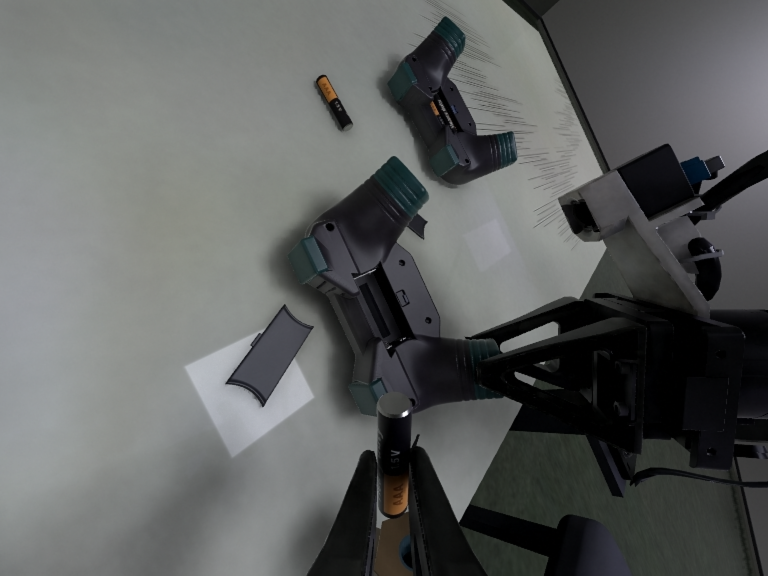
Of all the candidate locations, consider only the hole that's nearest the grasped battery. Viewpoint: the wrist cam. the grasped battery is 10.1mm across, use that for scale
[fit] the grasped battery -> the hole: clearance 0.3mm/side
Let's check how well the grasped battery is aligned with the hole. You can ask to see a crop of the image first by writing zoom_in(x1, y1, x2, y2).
zoom_in(310, 376, 510, 576)
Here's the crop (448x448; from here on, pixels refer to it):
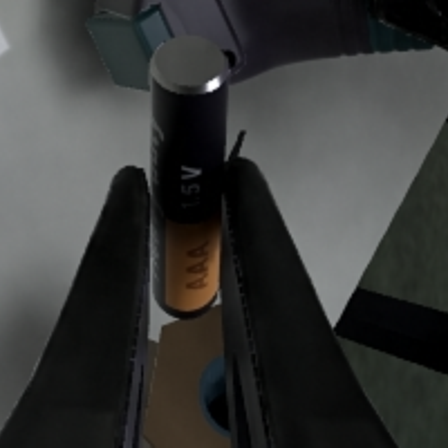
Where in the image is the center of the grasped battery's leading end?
(185, 290)
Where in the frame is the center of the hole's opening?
(234, 394)
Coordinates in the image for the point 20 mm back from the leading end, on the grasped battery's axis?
(186, 196)
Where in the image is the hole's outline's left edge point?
(203, 390)
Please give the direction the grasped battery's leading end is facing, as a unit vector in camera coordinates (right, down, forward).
[0.00, 0.93, 0.38]
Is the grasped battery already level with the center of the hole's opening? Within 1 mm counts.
No
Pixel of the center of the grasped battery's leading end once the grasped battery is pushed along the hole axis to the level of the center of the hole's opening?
(183, 416)
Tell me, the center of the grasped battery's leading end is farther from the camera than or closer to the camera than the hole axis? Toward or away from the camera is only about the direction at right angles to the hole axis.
Closer
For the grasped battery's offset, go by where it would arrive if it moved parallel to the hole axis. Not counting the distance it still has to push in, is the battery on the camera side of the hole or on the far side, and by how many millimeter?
On the camera side, 4.0 mm.
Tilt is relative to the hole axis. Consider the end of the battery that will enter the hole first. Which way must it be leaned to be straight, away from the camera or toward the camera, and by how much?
Away from the camera, 1.8°
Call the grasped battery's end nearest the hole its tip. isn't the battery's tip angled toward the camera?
yes
